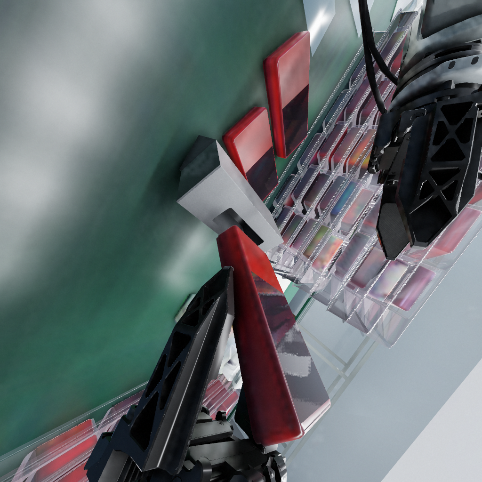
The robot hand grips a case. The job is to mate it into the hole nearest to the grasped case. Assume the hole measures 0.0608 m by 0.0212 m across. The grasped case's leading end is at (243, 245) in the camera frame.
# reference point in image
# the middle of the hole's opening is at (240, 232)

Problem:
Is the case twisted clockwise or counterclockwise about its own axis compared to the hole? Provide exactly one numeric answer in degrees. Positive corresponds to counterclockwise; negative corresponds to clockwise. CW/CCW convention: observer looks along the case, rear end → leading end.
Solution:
-1
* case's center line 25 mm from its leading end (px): (251, 267)
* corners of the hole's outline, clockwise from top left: (211, 220), (230, 206), (264, 241), (248, 251)
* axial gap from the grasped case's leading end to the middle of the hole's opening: 17.8 mm
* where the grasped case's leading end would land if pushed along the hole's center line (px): (240, 232)
